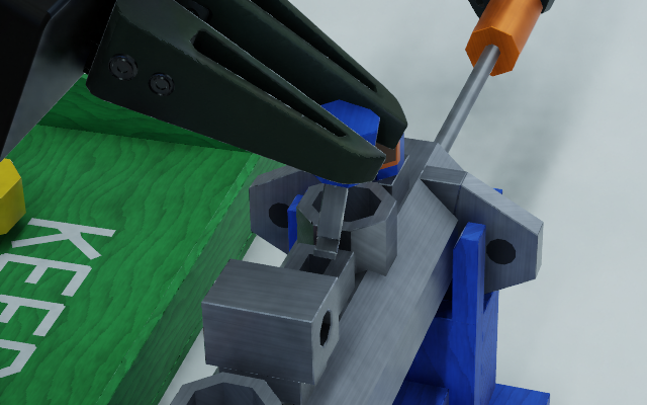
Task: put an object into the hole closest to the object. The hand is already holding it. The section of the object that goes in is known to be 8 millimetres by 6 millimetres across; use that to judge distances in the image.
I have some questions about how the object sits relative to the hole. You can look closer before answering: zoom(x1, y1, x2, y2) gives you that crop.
zoom(240, 140, 400, 300)
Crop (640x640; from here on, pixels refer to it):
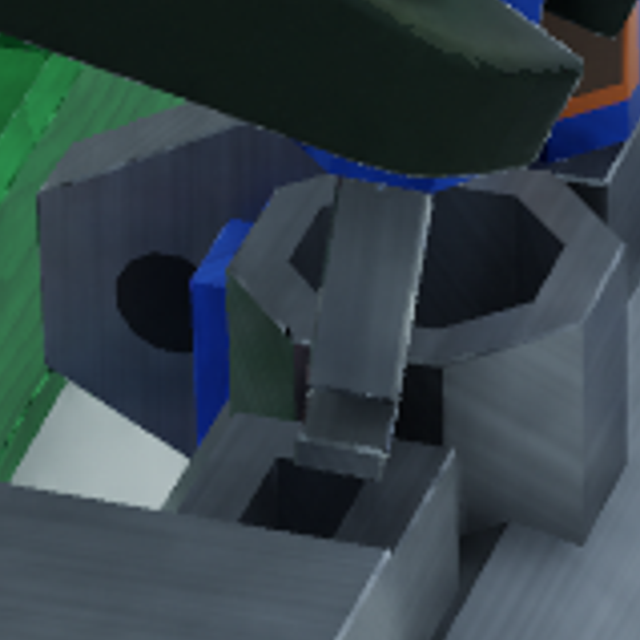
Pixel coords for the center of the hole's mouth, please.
(302, 500)
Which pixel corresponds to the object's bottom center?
(344, 439)
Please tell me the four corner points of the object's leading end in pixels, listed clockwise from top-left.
(309, 395), (397, 412), (380, 484), (291, 467)
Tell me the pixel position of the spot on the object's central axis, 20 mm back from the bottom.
(384, 196)
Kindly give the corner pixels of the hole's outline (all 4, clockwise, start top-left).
(276, 456), (371, 472), (330, 544), (233, 527)
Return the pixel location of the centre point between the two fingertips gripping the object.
(566, 26)
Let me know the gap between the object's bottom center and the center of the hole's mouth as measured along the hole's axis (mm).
5.8 mm
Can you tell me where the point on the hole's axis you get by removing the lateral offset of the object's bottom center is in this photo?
(300, 428)
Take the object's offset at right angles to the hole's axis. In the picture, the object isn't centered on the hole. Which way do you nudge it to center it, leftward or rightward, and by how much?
Leftward, 2.9 mm
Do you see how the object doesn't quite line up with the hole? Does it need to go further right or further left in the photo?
It needs to go further left.
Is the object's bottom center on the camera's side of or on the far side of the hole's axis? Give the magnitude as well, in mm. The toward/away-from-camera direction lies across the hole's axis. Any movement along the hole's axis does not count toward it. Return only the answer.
Camera's side, 1.5 mm
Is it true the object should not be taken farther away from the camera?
No
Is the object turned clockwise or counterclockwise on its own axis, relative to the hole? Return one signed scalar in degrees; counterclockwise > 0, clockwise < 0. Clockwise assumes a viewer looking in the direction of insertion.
10
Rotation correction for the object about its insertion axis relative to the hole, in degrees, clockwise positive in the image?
+10
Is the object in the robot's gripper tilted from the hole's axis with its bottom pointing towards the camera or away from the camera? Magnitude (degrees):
Away, 4 deg
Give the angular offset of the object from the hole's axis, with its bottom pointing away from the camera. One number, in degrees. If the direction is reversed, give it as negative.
4
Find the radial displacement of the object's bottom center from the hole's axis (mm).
3.3 mm
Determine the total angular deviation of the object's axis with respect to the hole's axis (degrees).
9 deg
